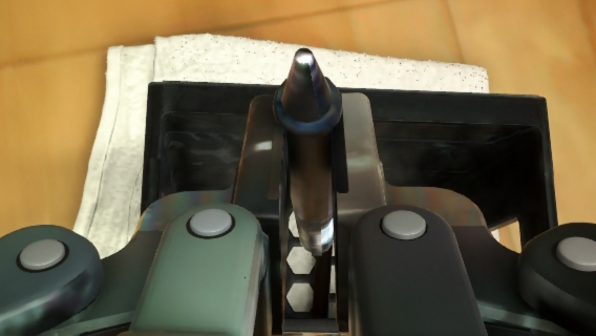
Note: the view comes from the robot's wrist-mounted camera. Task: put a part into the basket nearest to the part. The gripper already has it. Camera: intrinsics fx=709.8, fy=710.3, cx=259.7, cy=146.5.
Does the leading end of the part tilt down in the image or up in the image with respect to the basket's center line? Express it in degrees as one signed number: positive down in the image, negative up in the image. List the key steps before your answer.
Leading end at (316, 237)
50 mm back along its center line: (314, 199)
If it were straight, that would be at (348, 206)
The difference has a component of 7.3 px up in the image
At about 4.12 px/mm, that's 7.3 / 4.12 = 1.8 mm
Its back end leans asin(1.8 / 50) = 2° that way, so its leading end points down in the image
So: +2
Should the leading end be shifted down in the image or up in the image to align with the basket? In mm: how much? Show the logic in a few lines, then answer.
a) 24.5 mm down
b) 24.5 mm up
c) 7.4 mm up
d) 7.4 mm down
Leading end at (316, 237), basket at (356, 215)
Gap along the axis ≈ 2.8 mm
Pushed straight in, it lands at (315, 238)
Its miss has a component of 23.5 px down in the image
Scale that way ≈ 3.19 px/mm
Offset = 23.5 / 3.19 = 7.4 mm
So: c
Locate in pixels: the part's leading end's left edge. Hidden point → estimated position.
(299, 237)
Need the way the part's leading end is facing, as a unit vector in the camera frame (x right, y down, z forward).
[0.09, 0.30, 0.95]
